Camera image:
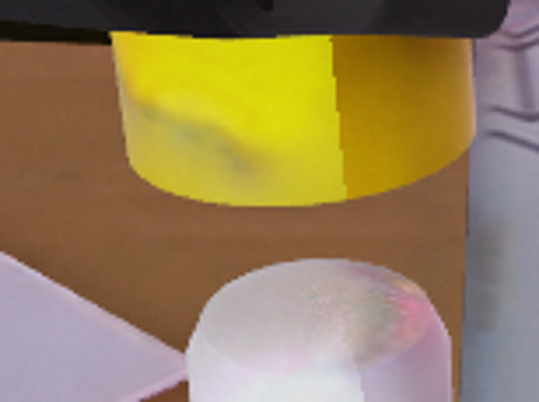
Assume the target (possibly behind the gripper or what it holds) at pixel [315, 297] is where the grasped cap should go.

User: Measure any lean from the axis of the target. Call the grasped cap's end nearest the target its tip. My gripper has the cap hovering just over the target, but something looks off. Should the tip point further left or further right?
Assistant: Further left.
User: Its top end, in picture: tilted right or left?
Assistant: left
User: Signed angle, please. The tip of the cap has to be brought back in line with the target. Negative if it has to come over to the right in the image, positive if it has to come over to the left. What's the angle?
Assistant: 2.1°
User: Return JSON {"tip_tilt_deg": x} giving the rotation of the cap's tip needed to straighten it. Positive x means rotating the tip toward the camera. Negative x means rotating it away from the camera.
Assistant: {"tip_tilt_deg": -3.5}
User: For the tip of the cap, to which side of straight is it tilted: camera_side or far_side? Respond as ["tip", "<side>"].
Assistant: ["tip", "camera_side"]
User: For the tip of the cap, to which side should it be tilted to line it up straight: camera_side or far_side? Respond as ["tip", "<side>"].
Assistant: ["tip", "far_side"]
